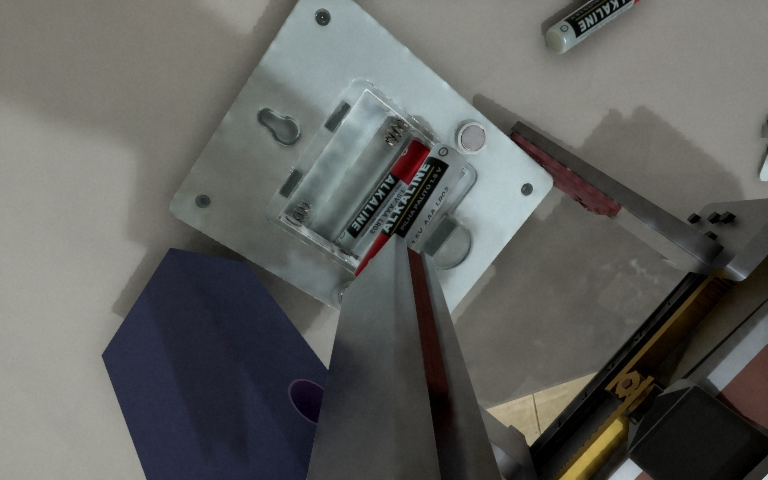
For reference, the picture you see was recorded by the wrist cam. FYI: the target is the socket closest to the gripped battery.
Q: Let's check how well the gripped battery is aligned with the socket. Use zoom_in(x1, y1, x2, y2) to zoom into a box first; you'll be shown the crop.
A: zoom_in(200, 170, 510, 480)
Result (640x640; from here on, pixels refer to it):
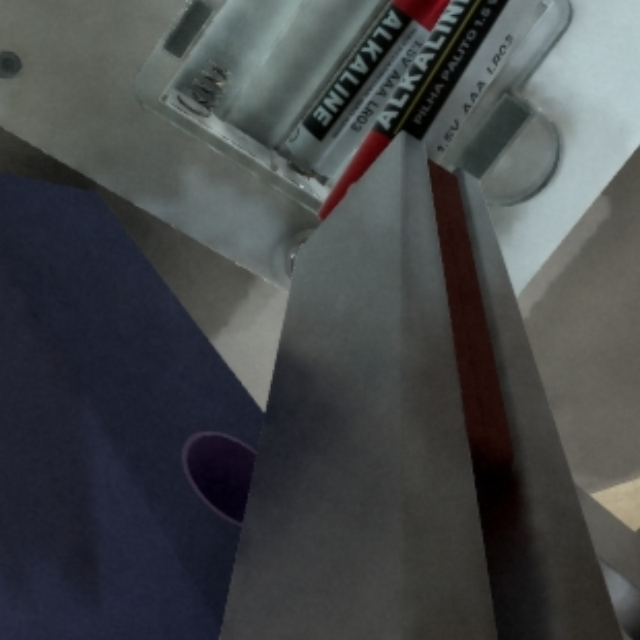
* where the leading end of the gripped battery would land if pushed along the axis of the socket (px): [204, 430]
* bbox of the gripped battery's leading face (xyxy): [311, 223, 375, 264]
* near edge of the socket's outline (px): [216, 508]
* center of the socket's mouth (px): [236, 478]
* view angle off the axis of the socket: 58°
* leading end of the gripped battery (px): [343, 243]

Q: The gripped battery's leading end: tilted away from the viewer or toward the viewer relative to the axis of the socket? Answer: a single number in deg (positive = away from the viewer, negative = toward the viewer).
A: -13
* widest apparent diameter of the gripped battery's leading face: 76 px
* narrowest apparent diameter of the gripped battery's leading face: 4 px
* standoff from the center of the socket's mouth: 32.9 mm
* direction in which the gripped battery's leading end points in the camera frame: [-0.53, 0.84, -0.08]
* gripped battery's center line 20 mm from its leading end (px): [423, 115]
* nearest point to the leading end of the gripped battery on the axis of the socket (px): [383, 285]

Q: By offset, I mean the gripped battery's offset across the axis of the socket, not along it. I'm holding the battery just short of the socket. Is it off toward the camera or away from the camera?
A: It's off away from the camera.

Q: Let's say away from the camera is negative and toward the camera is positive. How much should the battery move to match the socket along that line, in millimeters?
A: +4.1 mm
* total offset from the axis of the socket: 8.4 mm
